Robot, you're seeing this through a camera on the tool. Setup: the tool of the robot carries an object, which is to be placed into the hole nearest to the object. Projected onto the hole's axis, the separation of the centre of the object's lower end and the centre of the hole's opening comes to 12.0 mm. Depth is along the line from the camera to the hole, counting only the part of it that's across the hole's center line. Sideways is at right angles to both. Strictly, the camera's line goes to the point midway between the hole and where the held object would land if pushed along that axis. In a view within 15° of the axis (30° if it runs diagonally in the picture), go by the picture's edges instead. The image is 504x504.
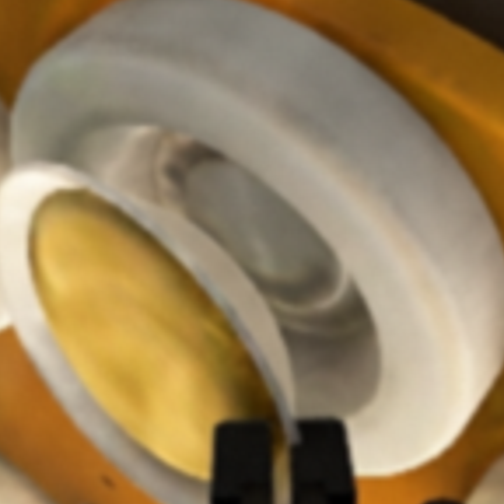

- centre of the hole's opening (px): (215, 286)
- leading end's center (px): (189, 317)
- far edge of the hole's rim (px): (157, 346)
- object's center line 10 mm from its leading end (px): (148, 349)
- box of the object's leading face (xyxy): [94, 194, 298, 431]
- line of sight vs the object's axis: 61 degrees
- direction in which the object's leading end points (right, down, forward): [0.66, -0.39, 0.64]
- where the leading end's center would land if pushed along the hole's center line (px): (230, 275)
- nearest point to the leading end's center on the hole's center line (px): (175, 327)
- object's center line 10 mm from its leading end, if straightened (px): (153, 355)

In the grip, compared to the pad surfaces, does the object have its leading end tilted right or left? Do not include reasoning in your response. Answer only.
right

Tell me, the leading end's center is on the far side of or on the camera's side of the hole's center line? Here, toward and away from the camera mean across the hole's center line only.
camera's side

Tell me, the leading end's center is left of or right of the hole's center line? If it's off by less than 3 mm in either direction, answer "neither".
neither
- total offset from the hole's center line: 6.6 mm
